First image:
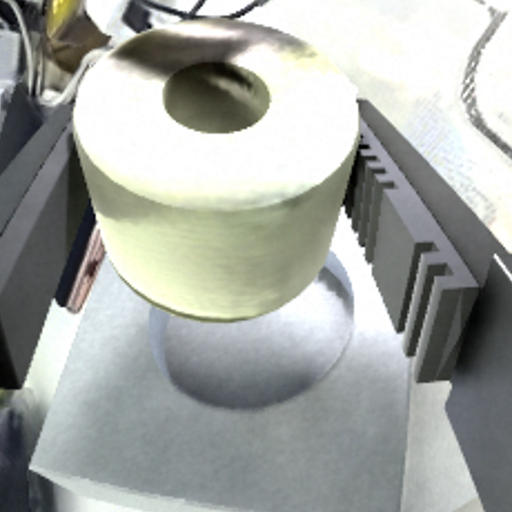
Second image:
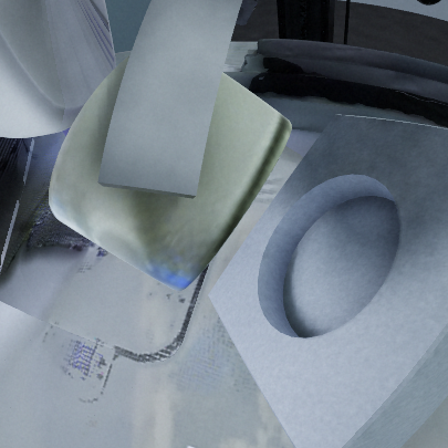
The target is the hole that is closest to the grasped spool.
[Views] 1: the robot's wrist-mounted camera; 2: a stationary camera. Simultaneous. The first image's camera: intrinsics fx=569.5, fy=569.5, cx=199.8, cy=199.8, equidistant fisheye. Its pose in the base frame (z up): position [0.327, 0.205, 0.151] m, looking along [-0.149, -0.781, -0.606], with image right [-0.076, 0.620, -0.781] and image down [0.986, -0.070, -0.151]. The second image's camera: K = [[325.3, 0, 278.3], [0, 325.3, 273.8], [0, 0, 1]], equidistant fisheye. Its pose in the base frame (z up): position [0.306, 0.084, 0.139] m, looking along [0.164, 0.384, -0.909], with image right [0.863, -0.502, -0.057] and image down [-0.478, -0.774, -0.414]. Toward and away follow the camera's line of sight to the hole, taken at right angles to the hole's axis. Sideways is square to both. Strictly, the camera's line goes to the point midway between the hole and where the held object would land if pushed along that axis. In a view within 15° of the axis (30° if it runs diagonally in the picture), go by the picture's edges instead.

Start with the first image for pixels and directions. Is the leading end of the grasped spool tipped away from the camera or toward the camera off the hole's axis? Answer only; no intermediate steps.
Away
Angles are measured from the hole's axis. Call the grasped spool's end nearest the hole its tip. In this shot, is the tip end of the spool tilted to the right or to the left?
It's tilted to the left.
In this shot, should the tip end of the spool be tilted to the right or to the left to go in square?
It should be tilted to the right.
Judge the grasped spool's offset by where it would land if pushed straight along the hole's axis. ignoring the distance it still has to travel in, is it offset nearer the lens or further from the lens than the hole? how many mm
further from the lens, 2.6 mm
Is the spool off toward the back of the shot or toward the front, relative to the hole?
Toward the back
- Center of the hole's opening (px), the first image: (247, 309)
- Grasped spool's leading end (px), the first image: (217, 221)
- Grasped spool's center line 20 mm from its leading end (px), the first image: (217, 144)
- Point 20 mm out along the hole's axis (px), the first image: (224, 256)
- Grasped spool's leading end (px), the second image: (230, 204)
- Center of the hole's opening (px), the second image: (319, 248)
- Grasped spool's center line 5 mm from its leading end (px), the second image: (211, 191)
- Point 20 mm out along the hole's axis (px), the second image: (262, 208)
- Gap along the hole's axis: 26.8 mm
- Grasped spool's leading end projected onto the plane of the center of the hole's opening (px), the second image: (312, 258)
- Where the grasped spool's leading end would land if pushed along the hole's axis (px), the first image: (249, 297)
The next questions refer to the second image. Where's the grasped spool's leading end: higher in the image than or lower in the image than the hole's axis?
Lower
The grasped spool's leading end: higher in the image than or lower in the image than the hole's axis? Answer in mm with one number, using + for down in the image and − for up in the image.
+2.9
